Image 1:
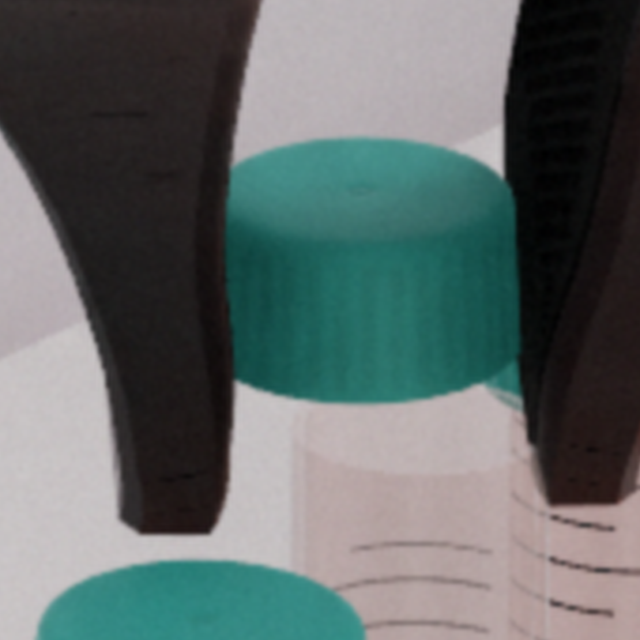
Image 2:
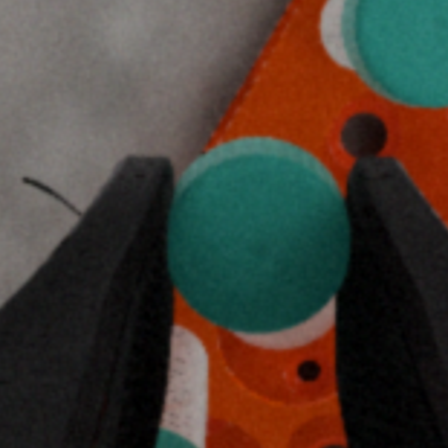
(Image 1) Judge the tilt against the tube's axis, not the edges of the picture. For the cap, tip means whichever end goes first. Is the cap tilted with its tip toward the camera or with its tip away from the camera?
It's tilted 2° with its tip away from the camera.
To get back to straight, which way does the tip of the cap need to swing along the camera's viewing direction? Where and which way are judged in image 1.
Toward the camera
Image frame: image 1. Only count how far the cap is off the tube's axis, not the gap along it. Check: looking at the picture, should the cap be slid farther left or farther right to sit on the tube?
Farther right
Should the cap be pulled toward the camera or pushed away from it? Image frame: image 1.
pulled
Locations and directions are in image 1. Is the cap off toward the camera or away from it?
away
